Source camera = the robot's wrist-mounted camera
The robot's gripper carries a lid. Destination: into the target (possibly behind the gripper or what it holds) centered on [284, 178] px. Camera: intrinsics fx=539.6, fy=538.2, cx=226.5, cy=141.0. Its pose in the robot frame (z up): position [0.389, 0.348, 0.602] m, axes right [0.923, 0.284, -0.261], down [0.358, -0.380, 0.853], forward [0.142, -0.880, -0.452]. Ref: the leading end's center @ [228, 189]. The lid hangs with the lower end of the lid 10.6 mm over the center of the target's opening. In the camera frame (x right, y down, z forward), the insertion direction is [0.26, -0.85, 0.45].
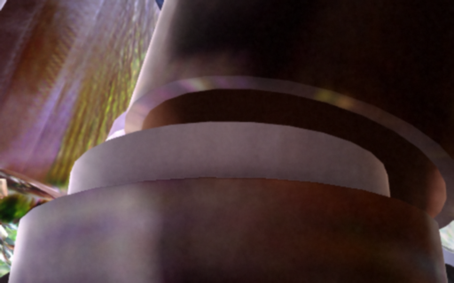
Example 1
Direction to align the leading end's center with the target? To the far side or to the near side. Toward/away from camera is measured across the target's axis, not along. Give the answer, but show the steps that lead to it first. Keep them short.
Leading end at [228, 189], target at [284, 178]
Gap along the axis ≈ 10.6 mm
Pushed straight in, it lands at [240, 147]
Its miss has a component of 18.1 px to the near side
Scale that way ≈ 1.87 px/mm
Offset = 18.1 / 1.87 = 9.7 mm
Answer: Far side
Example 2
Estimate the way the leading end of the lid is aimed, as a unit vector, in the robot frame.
[-0.26, -0.02, -0.97]
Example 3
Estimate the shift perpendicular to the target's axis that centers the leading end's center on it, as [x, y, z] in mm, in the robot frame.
[13.5, -6.6, 0.0]
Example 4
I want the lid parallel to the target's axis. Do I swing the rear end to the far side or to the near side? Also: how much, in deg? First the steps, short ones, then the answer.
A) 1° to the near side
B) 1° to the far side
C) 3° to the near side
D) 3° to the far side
If it were straight, the lid would be seen about 68° from end-on
It's seen about 71° from end-on
Its rear end leans 71 - 68 = 3° to the far side, so its leading end points to the near side
Answer: C
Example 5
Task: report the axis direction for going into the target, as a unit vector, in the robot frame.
[0.00, 0.00, -1.00]
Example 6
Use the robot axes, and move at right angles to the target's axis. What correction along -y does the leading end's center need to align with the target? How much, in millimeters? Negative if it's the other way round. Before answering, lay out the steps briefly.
Move right ≈ 11.5 mm, along [0.97, 0.24, 0.00]
Move to the far side ≈ 9.7 mm, along [0.24, -0.97, 0.00]
y: 11.5 × 0.24 + 9.7 × -0.97 = -6.6 mm
Answer: 6.6
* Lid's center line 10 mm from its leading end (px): [228, 235]
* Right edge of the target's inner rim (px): [435, 218]
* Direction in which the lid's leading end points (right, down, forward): [0.01, -0.91, 0.41]
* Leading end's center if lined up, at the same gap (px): [274, 218]
